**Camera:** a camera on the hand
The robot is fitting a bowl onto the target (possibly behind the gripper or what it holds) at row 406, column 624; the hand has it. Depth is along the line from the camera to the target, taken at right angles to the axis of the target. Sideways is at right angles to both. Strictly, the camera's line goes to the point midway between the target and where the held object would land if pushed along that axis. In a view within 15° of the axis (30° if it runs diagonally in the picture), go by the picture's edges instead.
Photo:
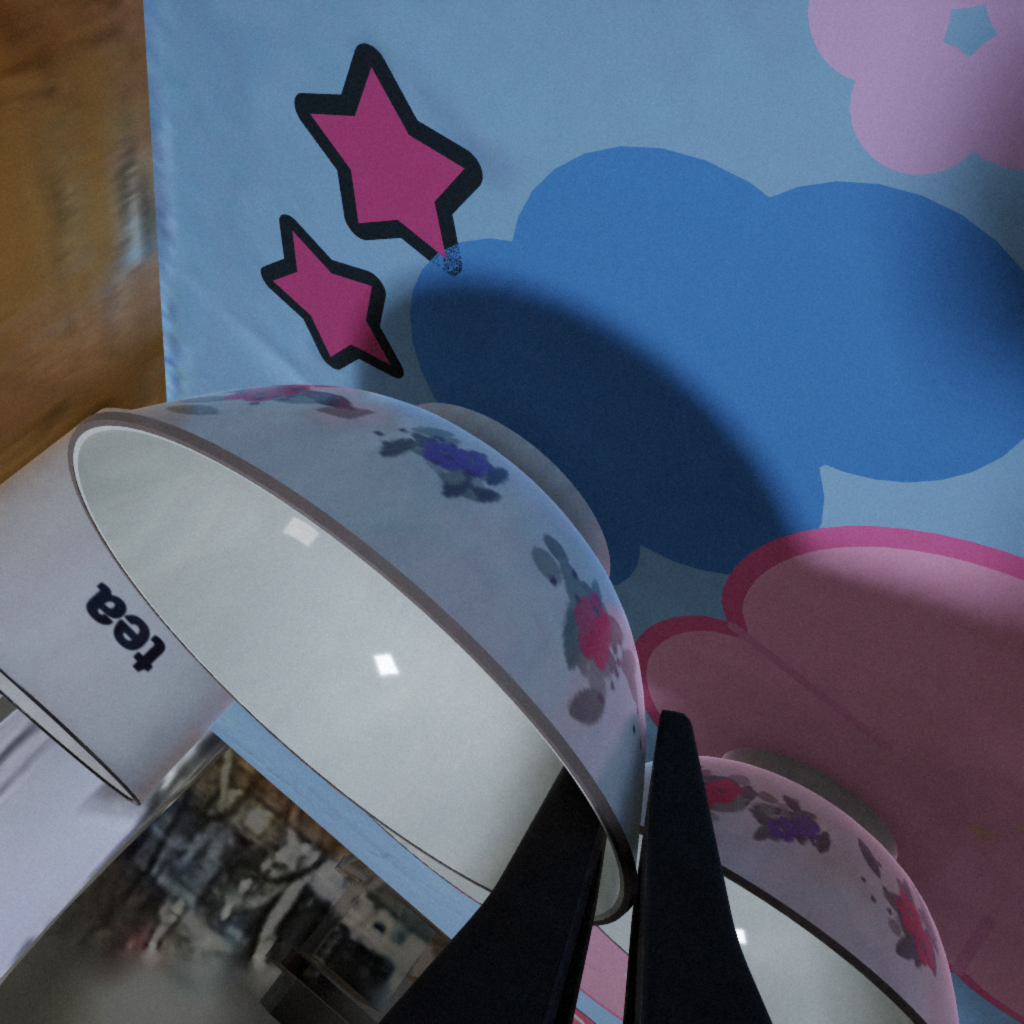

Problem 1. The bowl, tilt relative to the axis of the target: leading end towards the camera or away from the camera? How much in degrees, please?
1° away
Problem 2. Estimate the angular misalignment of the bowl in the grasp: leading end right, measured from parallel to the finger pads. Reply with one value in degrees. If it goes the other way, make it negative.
23
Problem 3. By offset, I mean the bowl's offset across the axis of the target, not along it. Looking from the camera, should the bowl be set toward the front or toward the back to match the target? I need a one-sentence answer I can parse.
It should be set toward the front.
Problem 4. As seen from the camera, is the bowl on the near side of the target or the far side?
far
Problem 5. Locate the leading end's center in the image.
[496, 510]
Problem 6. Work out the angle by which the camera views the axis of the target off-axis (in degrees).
52
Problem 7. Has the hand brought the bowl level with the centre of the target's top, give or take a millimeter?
no
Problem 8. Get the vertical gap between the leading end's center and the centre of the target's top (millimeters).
24.6
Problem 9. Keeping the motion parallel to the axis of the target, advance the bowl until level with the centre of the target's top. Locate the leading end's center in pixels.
[584, 410]
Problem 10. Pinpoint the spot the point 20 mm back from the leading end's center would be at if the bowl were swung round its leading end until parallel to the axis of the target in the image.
[412, 605]
